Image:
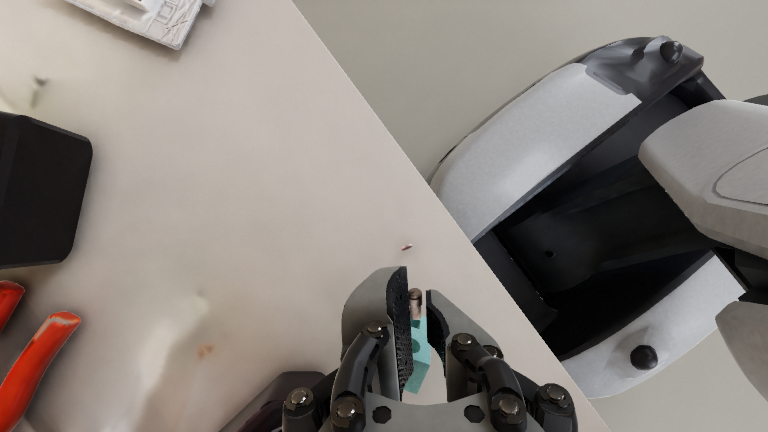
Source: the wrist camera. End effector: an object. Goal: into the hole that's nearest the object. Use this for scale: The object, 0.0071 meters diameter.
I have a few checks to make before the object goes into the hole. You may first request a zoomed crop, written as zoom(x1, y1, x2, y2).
zoom(370, 270, 470, 370)
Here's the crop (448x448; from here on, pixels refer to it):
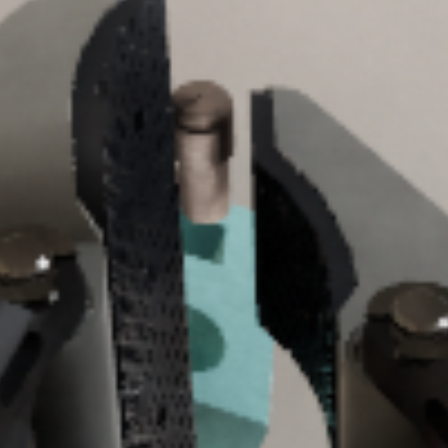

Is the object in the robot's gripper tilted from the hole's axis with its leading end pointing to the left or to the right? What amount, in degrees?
right, 18°

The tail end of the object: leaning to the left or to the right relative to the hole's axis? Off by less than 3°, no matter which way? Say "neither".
left

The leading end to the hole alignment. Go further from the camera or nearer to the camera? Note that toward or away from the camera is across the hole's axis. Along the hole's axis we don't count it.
further

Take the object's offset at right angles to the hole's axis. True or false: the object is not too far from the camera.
True

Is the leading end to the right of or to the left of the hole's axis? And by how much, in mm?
left, 2.9 mm

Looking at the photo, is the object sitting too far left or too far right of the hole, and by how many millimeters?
Too far left, 2.9 mm
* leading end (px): (205, 210)
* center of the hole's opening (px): (183, 335)
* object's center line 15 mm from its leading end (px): (200, 104)
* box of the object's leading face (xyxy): [180, 193, 231, 228]
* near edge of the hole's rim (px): (171, 366)
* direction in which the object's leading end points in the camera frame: [0.08, 0.90, 0.43]
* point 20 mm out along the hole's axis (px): (233, 211)
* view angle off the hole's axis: 48°
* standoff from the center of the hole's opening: 20.4 mm
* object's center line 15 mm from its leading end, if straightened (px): (246, 108)
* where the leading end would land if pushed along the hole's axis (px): (155, 339)
